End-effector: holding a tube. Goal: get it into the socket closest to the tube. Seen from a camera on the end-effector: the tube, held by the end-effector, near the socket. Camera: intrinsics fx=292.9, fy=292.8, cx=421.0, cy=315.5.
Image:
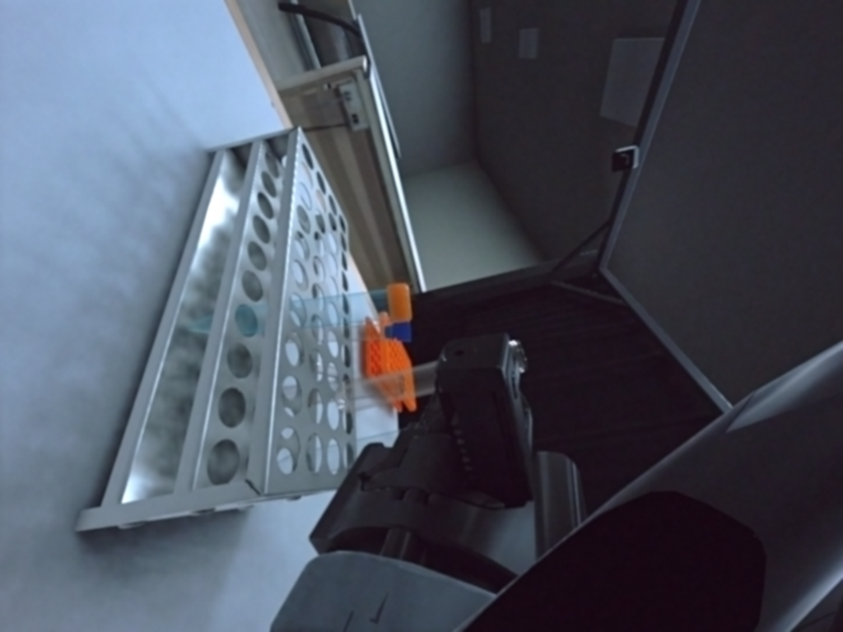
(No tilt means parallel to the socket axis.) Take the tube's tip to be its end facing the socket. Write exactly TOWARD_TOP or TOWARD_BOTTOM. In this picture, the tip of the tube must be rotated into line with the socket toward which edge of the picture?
TOWARD_TOP
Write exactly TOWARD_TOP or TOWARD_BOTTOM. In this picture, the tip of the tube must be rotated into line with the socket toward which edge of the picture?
TOWARD_TOP
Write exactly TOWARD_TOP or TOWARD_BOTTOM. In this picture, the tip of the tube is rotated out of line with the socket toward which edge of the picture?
TOWARD_BOTTOM
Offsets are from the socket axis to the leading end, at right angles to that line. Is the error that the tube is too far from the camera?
Yes
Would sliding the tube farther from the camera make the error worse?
Yes
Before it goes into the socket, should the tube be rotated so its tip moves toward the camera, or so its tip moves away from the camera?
It should be rotated so its tip moves toward the camera.
